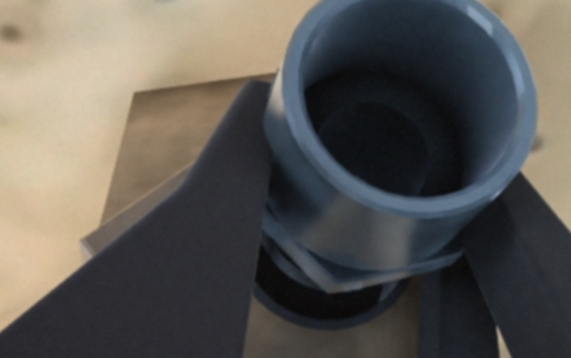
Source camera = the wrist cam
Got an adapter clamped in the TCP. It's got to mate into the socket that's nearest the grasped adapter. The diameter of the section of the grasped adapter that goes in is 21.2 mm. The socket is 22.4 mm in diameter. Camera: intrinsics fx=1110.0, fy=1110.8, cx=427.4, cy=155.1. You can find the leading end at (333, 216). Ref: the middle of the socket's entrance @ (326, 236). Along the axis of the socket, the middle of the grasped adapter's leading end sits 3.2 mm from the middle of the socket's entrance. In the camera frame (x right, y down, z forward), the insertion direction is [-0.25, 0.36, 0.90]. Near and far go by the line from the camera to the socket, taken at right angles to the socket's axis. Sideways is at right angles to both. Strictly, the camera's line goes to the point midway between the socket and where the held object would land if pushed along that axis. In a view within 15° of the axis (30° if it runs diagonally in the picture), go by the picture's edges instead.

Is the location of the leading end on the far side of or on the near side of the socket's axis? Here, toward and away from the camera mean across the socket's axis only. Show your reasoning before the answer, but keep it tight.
Leading end at (333, 216), socket at (326, 236)
Gap along the axis ≈ 3.2 mm
Pushed straight in, it lands at (329, 223)
Its miss has a component of 12.9 px to the far side
Scale that way ≈ 7.11 px/mm
Offset = 12.9 / 7.11 = 1.8 mm
Answer: far side
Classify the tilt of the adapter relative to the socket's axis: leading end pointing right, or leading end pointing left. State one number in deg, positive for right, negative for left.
-1
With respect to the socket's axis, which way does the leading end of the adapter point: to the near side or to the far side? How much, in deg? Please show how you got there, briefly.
Leading end at (333, 216)
30 mm back along its center line: (385, 134)
If it were straight, that would be at (382, 127)
The difference has a component of 4.1 px to the near side
At about 8.47 px/mm, that's 4.1 / 8.47 = 0.5 mm
Its tail end leans asin(0.5 / 30) = 1° that way, so its leading end points to the far side
Answer: far side, 1°
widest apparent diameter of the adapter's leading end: 158 px
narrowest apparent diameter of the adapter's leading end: 148 px
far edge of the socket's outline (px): (364, 168)
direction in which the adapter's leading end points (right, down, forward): [-0.26, 0.34, 0.90]
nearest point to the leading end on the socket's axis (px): (330, 229)
